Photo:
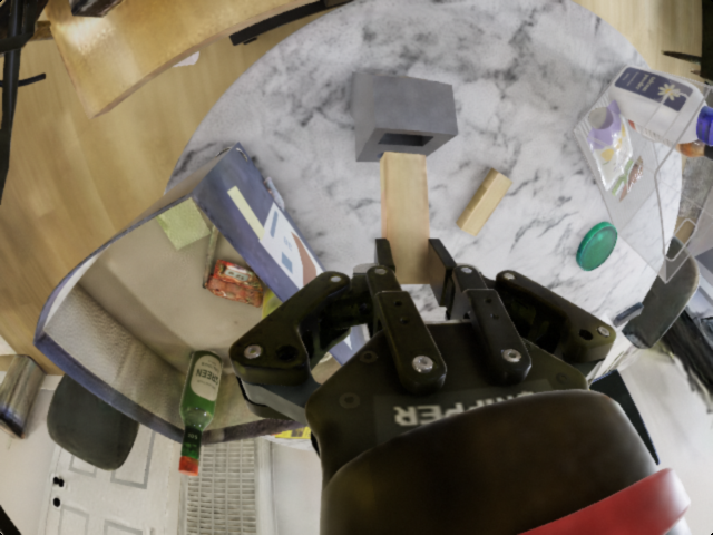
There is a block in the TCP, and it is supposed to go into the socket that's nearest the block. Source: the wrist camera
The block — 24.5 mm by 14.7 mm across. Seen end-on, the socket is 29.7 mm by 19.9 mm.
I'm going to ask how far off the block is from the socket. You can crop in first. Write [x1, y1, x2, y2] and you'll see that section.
[300, 110, 510, 320]
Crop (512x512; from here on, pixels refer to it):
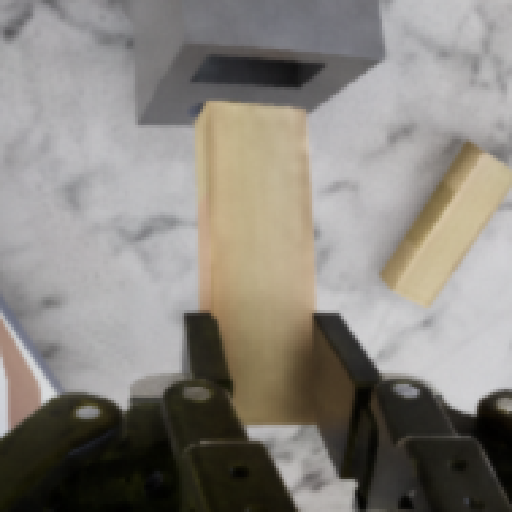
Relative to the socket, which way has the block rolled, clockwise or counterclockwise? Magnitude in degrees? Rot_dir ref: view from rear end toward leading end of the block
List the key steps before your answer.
Across its leading end, its midline runs from (200, 111) to (297, 118)
Matched to the socket, that would run from (200, 111) to (296, 119)
So it's rolled about 1° counterclockwise
So: Counterclockwise, 1°
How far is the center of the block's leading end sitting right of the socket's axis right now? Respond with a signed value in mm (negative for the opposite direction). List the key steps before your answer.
Leading end at (249, 114), socket at (257, 72)
Gap along the axis ≈ 11.0 mm
Pushed straight in, it lands at (247, 72)
Its miss has a component of 10.1 px left
Scale that way ≈ 4.07 px/mm
Offset = 10.1 / 4.07 = 2.5 mm
So: -2.5
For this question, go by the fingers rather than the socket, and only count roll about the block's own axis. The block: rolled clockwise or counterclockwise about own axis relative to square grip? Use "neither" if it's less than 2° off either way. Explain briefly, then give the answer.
Across its leading end, its midline runs from (200, 111) to (297, 118)
Square in the fingers, that would run from (199, 113) to (298, 116)
So it's rolled about 7° clockwise
So: Clockwise
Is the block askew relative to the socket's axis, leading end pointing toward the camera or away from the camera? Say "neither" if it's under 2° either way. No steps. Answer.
Away
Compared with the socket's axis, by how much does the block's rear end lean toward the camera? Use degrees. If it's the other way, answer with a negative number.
6
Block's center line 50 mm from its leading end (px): (256, 319)
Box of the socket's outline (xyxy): [189, 55, 328, 88]
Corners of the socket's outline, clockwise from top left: (208, 55), (328, 64), (299, 88), (189, 82)
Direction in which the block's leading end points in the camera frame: [-0.01, -1.00, 0.02]
